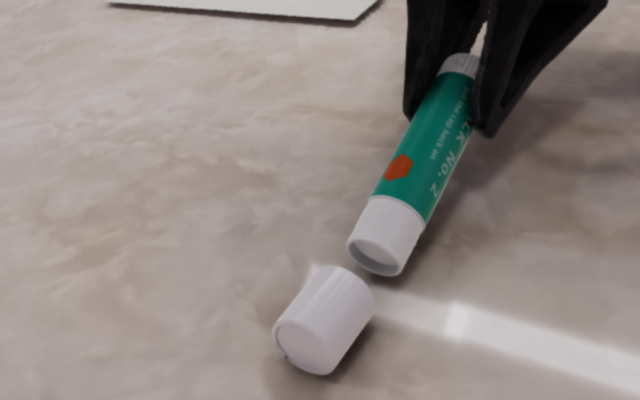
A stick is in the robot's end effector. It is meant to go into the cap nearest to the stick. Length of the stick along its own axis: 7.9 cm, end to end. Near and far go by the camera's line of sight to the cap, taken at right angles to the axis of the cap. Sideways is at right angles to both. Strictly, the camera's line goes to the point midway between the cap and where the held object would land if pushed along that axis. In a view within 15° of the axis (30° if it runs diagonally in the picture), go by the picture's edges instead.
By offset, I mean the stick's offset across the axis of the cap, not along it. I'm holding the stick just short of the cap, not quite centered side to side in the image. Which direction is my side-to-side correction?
Leftward.

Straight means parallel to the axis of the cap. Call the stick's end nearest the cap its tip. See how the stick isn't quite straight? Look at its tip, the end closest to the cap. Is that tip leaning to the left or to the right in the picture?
Right

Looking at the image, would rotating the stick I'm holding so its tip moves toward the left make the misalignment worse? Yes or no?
No

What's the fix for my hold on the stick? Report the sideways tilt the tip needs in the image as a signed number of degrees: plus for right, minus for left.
-8°

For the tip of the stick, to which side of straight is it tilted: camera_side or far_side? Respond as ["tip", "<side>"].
["tip", "far_side"]
